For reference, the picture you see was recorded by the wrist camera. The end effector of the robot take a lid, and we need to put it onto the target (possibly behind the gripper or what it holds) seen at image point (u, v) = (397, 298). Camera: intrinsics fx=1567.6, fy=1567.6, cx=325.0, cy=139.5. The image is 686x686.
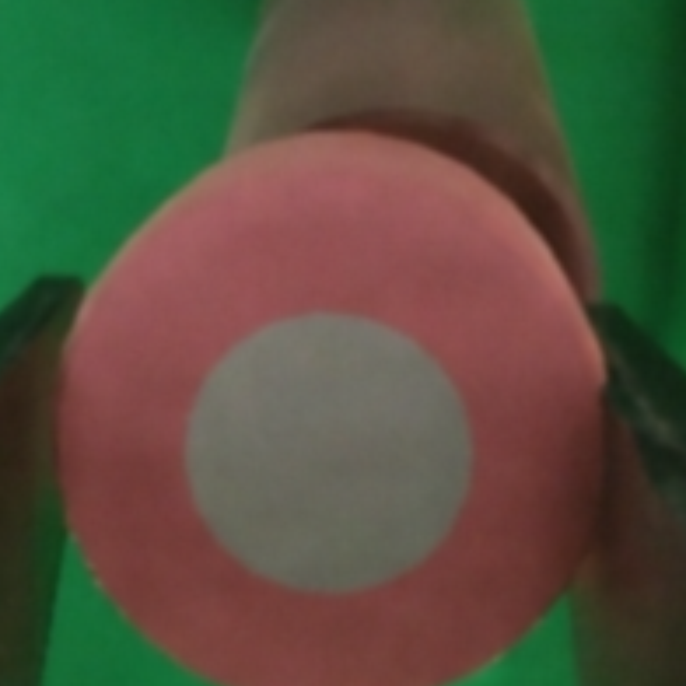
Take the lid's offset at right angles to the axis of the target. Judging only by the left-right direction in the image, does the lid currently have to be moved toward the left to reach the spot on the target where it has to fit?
No
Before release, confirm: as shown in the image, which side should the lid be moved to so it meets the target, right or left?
Right
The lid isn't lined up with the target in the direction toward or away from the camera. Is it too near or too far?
Too near
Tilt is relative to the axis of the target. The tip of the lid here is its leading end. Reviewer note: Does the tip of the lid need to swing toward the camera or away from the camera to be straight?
The tip needs to swing 15° toward the camera.
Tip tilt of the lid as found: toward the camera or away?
As found, the tip is tilted 15° away from the camera.
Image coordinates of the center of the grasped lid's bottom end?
[339, 371]
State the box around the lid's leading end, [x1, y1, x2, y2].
[100, 132, 580, 603]
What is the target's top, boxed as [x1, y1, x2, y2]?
[193, 107, 602, 473]
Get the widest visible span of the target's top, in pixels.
410 px
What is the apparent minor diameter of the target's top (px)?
365 px
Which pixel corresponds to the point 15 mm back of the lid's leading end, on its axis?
[333, 417]
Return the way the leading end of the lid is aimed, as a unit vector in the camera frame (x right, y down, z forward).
[0.04, -0.10, 0.99]
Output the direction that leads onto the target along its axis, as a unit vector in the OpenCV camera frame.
[0.03, -0.36, 0.93]
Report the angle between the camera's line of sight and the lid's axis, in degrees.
15°
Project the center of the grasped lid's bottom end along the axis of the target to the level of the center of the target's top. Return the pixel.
[343, 292]
